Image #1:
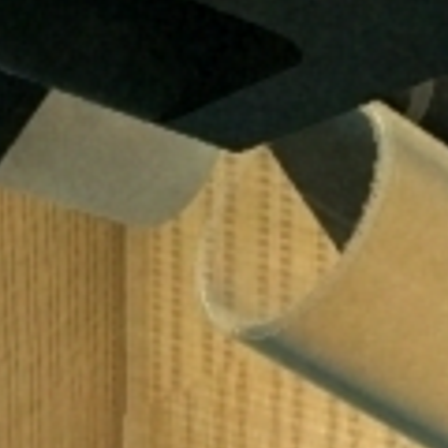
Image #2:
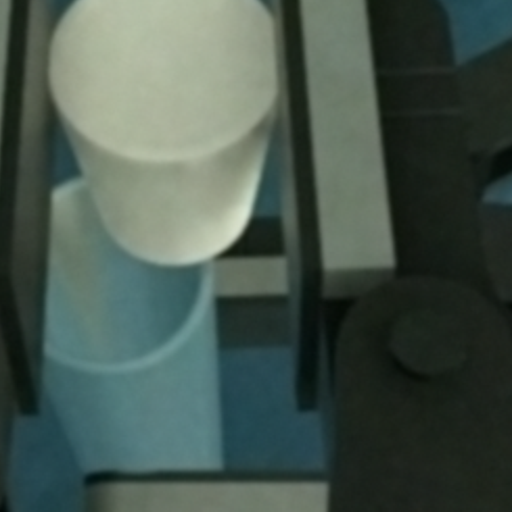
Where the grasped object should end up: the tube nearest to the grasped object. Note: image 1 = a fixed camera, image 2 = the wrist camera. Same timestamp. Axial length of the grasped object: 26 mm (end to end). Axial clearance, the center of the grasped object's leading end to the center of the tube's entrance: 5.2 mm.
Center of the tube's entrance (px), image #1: [284, 207]
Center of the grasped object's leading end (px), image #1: [188, 140]
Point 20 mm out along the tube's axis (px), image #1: [79, 81]
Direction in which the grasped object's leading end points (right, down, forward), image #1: [0.86, 0.36, 0.37]
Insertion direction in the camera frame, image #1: [0.76, 0.44, 0.48]
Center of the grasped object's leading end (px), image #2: [175, 199]
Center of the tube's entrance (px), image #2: [108, 268]
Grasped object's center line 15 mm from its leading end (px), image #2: [170, 122]
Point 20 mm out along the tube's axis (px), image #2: [93, 205]
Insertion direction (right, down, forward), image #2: [0.07, 0.39, 0.92]
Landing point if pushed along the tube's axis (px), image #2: [176, 215]
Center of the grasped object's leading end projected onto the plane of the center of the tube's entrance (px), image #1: [237, 171]
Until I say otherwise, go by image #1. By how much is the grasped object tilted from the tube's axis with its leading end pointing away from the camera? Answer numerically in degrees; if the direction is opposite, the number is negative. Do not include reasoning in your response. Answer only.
-6
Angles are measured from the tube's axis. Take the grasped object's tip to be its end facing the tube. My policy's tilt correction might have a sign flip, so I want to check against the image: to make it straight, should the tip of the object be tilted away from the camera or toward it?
The tip should be tilted away from the camera.
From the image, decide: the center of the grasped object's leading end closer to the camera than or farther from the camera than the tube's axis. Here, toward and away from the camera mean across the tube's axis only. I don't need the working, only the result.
Farther
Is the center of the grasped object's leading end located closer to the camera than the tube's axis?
No
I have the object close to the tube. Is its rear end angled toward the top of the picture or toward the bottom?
Bottom
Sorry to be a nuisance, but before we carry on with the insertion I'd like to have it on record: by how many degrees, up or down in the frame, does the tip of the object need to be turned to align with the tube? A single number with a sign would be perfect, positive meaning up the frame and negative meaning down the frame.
-7°
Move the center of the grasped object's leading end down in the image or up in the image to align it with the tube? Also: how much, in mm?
0 mm
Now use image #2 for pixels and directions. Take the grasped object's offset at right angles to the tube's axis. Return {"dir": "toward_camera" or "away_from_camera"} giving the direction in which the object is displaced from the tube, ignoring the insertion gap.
{"dir": "away_from_camera"}
